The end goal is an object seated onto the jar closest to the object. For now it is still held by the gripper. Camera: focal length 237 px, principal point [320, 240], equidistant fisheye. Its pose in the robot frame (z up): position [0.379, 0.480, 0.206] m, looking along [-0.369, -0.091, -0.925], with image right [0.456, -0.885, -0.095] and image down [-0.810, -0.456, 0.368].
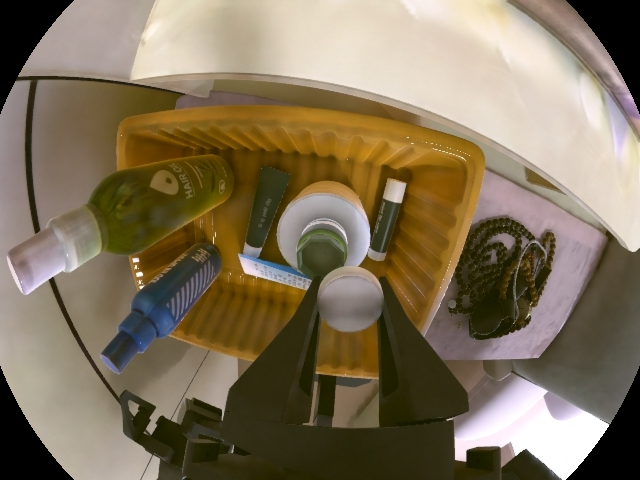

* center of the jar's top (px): [320, 261]
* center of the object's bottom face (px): [350, 296]
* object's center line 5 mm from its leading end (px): [350, 300]
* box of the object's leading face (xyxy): [318, 265, 382, 323]
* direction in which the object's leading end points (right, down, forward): [0.10, -0.19, 0.98]
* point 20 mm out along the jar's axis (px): [316, 281]
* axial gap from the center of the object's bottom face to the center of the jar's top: 14.2 mm
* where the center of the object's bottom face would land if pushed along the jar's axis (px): [349, 281]
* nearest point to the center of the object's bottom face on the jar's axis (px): [317, 274]
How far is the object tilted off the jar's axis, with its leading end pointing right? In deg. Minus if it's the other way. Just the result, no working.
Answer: 1
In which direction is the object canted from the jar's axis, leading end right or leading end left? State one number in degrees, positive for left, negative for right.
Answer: -1
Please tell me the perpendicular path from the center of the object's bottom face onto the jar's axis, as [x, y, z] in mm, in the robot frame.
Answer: [2.9, 19.5, 0.0]
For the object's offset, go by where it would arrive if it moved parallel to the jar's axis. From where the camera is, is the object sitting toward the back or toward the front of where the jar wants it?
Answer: back
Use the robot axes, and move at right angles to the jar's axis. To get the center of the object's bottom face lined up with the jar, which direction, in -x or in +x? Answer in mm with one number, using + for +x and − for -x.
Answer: 2.9
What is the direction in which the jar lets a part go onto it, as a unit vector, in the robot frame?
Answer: [0.00, 0.00, -1.00]
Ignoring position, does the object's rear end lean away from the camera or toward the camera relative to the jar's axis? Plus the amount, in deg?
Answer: toward, 11 degrees
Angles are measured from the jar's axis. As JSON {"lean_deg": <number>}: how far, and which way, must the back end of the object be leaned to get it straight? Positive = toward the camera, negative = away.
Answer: {"lean_deg": -11}
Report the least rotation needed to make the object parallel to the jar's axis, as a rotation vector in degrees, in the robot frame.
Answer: [6, -9, 0]
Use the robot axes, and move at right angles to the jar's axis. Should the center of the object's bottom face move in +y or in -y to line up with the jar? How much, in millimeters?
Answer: +y, 19.5 mm
